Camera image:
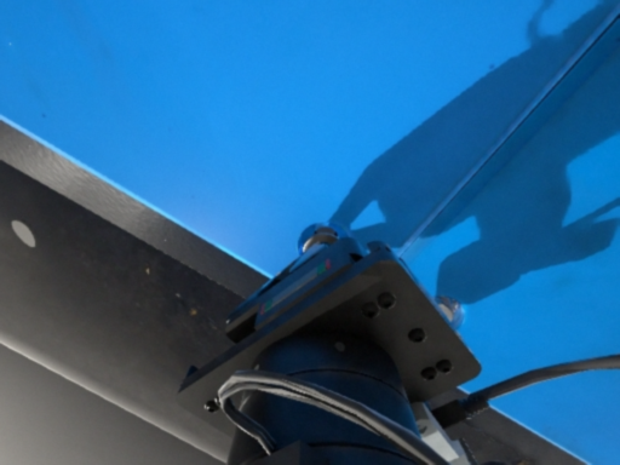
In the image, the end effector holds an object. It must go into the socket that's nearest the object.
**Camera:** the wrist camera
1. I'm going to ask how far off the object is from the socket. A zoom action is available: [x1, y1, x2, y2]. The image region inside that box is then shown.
[270, 190, 400, 320]
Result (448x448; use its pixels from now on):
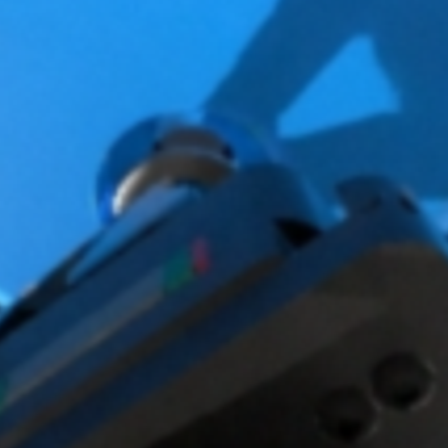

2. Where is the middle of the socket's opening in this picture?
(187, 197)

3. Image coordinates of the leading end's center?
(186, 208)

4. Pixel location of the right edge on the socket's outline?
(280, 211)

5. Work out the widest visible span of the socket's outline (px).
185 px

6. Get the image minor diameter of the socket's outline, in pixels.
165 px

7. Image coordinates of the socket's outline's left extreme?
(96, 185)

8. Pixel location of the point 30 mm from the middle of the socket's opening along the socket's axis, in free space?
(177, 268)

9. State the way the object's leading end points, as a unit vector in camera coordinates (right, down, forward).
[0.09, -0.50, 0.86]

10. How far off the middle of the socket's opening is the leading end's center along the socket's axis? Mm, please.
5.9 mm

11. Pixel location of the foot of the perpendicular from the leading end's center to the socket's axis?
(186, 210)

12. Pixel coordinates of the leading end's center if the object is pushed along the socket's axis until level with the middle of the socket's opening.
(188, 196)

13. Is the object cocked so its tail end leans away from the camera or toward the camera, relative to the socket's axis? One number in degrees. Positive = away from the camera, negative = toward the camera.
7.0

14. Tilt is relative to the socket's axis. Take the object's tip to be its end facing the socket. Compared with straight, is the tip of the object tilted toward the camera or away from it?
The tip is tilted 7.0° toward the camera.

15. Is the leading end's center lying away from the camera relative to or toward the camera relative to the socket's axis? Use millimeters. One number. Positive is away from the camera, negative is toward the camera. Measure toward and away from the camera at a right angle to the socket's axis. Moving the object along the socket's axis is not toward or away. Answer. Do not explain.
-0.4
